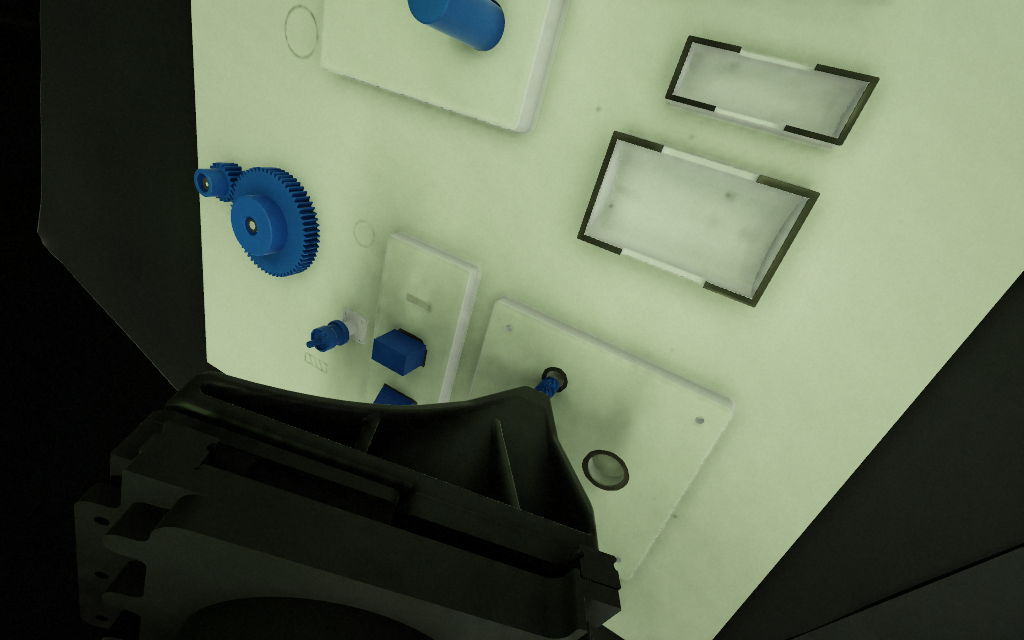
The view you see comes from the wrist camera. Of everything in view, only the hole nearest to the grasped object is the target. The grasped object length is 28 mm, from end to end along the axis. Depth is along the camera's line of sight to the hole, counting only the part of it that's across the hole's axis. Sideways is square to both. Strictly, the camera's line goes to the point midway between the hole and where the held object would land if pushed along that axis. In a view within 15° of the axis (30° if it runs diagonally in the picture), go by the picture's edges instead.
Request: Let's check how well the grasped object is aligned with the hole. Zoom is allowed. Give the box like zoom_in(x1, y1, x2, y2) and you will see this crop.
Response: zoom_in(500, 330, 600, 430)
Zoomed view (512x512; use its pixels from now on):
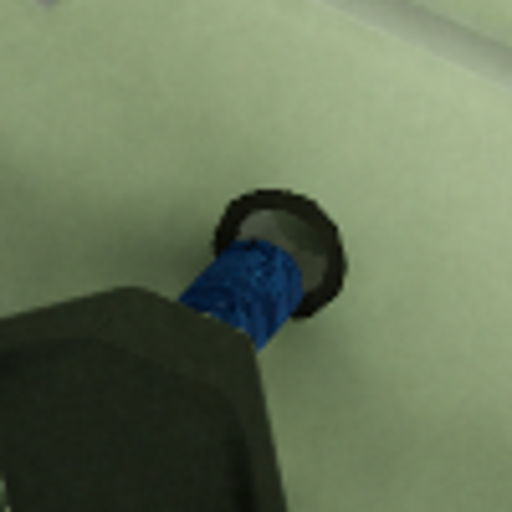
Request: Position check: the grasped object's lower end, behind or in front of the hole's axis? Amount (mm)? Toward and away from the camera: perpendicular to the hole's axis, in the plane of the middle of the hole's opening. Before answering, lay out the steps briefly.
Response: Leading end at (260, 279), hole at (279, 254)
Gap along the axis ≈ 1.1 mm
Pushed straight in, it lands at (264, 274)
Its miss has a component of 24.5 px away from the viewer
Scale that way ≈ 9.31 px/mm
Offset = 24.5 / 9.31 = 2.6 mm
Answer: Behind, 2.6 mm
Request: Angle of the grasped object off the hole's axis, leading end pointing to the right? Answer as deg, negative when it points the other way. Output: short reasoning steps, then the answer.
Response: Leading end at (260, 279)
10 mm back along its center line: (217, 326)
If it were straight, that would be at (219, 327)
The difference has a component of 2.2 px to the left
At about 11.72 px/mm, that's 2.2 / 11.72 = 0.2 mm
Its back end leans asin(0.2 / 10) = 1° that way, so its leading end points to the right
Answer: 1
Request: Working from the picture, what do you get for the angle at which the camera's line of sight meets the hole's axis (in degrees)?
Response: 32°
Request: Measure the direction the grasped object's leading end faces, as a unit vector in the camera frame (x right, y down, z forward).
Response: [0.45, -0.29, 0.85]
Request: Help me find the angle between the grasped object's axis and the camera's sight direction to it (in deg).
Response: 34°
